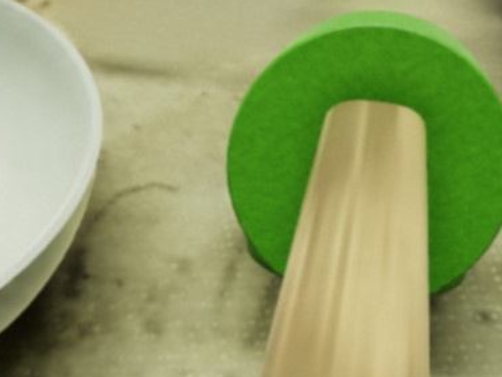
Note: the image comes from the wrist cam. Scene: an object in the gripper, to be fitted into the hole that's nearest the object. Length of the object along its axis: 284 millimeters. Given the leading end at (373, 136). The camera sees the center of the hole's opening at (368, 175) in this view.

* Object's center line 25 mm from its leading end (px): (367, 185)
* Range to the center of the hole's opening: 19.7 cm
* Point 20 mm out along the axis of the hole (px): (365, 201)
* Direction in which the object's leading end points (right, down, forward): [0.11, -0.54, 0.83]
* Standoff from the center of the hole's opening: 4.5 mm
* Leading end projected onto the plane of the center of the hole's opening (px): (373, 132)
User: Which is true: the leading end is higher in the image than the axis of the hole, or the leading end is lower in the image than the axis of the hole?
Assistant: Higher
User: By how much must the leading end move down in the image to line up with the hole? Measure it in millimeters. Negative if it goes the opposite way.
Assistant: 9.6
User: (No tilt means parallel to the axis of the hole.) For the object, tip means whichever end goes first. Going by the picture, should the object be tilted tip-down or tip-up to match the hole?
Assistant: tip-down
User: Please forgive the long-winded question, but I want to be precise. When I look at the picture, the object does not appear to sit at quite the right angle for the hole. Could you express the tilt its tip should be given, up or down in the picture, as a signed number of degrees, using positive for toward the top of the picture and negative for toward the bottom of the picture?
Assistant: -9°
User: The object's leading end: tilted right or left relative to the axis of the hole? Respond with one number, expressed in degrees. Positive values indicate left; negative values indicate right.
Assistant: -1
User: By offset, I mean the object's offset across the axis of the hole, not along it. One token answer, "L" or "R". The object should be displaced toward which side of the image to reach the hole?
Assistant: L
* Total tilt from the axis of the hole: 9°
